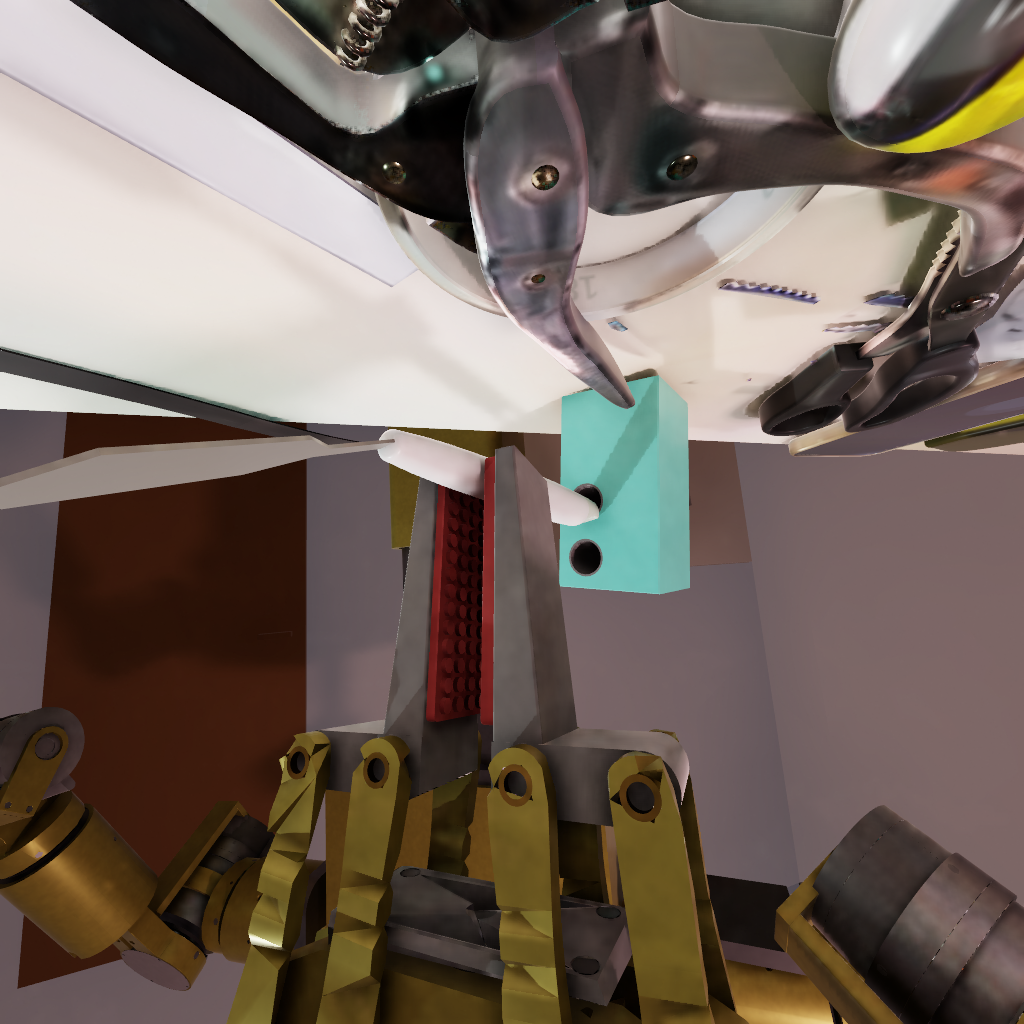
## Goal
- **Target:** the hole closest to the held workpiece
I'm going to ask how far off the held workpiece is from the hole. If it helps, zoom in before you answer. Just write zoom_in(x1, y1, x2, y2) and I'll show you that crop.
zoom_in(500, 450, 650, 600)
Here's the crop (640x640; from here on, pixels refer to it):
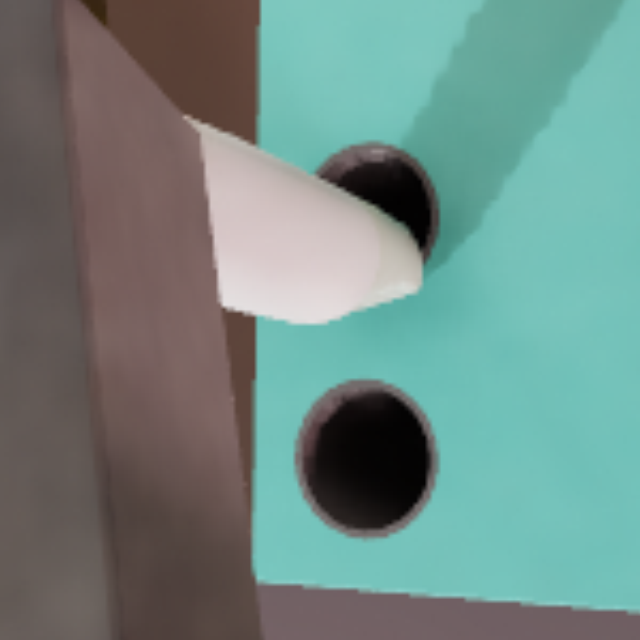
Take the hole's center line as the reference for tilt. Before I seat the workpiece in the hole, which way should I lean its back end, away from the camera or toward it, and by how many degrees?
Away from the camera, by 12 degrees.
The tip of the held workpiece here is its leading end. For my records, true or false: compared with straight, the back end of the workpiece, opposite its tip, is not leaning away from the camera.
True
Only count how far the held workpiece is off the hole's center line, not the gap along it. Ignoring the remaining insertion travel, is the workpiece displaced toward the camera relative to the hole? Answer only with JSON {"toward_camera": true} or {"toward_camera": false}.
{"toward_camera": true}
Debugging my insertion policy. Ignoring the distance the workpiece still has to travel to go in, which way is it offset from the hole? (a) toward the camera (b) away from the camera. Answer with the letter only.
a
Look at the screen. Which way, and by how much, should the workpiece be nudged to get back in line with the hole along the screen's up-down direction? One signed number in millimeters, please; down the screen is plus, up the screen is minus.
-5.8 mm
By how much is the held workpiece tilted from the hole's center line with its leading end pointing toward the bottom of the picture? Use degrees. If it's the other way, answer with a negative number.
3
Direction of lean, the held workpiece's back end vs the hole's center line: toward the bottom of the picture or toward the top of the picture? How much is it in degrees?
Up, 3 deg
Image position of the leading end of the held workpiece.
[377, 276]
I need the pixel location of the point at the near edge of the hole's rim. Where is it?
[430, 231]
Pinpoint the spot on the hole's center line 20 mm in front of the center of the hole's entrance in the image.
[273, 201]
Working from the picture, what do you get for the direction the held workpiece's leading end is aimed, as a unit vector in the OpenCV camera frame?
[0.42, 0.09, 0.90]
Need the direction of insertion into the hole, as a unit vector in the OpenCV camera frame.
[0.60, 0.08, 0.80]
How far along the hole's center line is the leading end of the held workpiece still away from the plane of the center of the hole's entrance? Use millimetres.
0.8 mm
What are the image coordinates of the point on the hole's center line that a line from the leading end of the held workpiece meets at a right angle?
[363, 219]
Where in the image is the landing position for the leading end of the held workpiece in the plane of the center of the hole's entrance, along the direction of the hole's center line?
[380, 277]
